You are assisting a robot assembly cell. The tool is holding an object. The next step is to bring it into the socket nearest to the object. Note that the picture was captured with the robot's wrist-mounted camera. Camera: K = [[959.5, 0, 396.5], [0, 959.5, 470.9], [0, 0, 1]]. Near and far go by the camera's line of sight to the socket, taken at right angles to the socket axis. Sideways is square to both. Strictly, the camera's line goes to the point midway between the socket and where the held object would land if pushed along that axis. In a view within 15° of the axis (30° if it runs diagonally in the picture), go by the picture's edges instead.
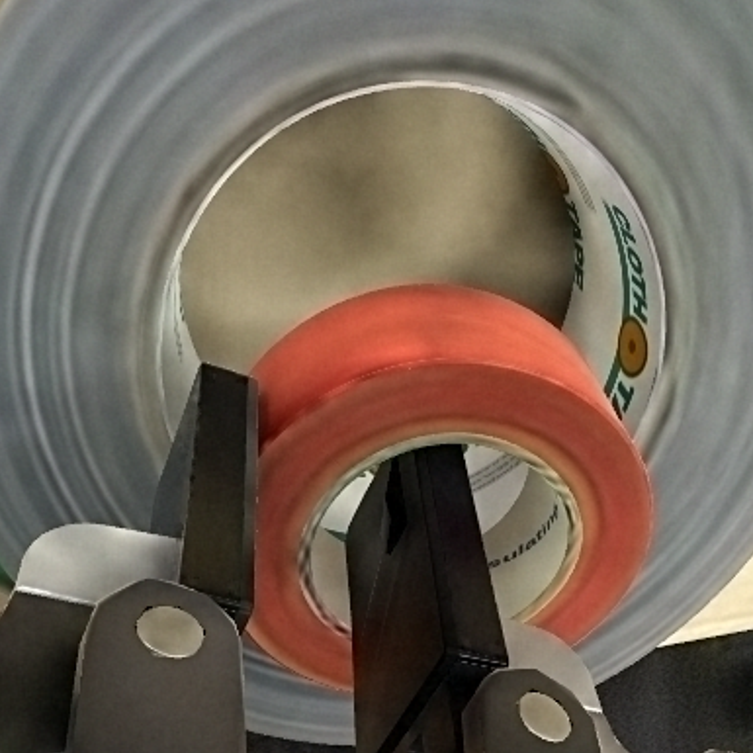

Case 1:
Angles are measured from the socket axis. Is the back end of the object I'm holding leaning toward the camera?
No.
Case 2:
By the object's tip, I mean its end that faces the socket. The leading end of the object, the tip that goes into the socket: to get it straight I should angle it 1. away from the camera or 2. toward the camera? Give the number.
1
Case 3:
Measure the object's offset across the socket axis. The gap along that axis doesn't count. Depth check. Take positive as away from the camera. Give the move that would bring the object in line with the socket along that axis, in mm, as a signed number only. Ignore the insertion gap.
-8.2
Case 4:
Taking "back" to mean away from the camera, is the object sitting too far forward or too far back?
too far back
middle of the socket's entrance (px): x=418, y=361
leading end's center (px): x=416, y=465
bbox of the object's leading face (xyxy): [216, 281, 605, 609]
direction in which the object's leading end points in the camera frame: [-0.12, -0.58, 0.81]
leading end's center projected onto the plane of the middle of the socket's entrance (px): x=400, y=427
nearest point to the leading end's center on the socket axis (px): x=436, y=393
